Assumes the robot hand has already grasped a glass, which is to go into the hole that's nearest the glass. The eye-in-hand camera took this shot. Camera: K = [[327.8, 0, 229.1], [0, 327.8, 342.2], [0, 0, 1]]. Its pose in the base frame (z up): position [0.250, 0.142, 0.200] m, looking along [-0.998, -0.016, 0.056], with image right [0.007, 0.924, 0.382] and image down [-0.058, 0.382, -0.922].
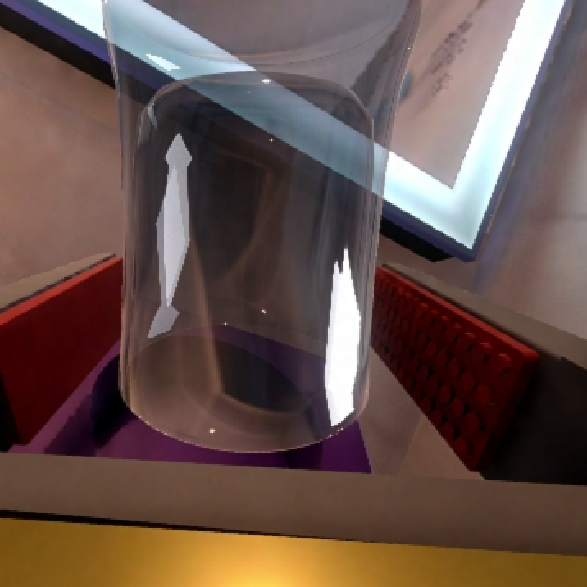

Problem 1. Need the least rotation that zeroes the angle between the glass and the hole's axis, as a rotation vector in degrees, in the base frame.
[-14, 6, 10]
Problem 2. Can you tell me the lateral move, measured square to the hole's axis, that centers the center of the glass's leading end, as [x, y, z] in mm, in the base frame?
[0.6, -3.9, -0.6]
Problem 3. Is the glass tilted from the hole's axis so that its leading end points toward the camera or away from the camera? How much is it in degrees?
toward, 6°
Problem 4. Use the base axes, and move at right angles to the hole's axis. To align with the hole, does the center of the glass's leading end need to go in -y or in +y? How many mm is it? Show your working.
Move right ≈ -3.9 mm, along [0.03, 1.00, 0.00]
Move away from the camera ≈ -0.9 mm, along [-0.80, 0.02, 0.60]
y: -3.9 × 1.0 + -0.9 × 0.02 = -3.9 mm
Answer: -y, 3.9 mm
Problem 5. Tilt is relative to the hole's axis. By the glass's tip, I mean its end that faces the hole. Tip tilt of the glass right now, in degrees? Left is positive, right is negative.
-17°
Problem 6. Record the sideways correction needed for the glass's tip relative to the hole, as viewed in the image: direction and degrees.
Left, 17°
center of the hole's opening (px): (214, 405)
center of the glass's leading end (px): (242, 367)
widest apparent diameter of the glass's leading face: 250 px
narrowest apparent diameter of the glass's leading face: 131 px
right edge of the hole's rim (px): (322, 451)
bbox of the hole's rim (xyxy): [89, 335, 322, 526]
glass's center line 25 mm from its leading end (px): (246, 292)
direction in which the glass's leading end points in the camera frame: [-0.03, 0.90, 0.43]
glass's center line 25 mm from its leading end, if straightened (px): (270, 301)
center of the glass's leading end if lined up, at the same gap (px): (230, 364)
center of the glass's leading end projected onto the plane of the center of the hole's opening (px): (225, 408)
